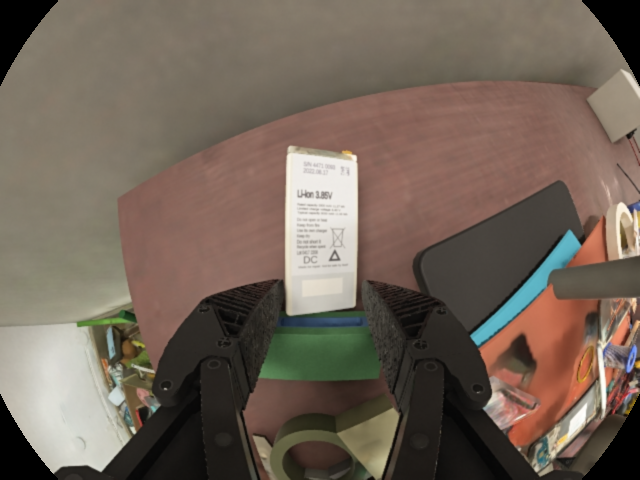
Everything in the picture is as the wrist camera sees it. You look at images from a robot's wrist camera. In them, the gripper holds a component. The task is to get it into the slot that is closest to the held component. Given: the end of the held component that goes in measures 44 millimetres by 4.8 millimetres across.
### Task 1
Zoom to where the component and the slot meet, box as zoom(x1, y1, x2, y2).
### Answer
zoom(160, 90, 440, 370)
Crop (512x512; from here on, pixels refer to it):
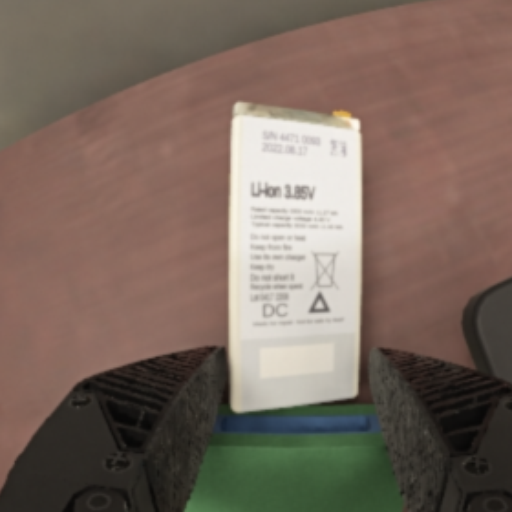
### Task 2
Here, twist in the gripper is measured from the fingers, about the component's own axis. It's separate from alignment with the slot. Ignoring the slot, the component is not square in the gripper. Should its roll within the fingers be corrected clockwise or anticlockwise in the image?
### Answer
Clockwise
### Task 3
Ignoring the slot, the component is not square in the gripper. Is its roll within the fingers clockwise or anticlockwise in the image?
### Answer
Anticlockwise
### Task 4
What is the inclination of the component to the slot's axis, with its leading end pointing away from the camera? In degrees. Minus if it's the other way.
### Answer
-9
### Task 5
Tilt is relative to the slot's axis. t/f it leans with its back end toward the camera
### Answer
false
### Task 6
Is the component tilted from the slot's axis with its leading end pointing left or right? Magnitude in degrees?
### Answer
Left, 1°
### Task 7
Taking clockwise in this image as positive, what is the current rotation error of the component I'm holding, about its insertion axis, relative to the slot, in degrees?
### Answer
-24°
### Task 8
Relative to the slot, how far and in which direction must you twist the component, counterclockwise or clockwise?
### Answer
Twist it 24° clockwise.
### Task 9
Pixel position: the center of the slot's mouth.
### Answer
(295, 424)
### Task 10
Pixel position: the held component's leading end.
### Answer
(297, 405)
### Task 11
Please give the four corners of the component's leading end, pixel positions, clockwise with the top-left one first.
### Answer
(229, 410), (352, 394), (359, 398), (233, 414)
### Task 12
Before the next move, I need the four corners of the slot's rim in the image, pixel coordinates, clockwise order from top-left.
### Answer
(223, 415), (368, 415), (372, 431), (218, 431)
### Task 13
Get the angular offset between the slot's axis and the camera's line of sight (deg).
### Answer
59°
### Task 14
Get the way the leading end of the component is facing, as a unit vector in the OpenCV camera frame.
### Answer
[-0.01, 1.00, 0.04]
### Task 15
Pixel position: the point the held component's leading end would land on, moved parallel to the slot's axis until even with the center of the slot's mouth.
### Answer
(297, 425)
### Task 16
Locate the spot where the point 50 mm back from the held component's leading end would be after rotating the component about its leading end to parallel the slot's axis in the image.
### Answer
(296, 249)
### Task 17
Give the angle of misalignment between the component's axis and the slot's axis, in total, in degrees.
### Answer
9°
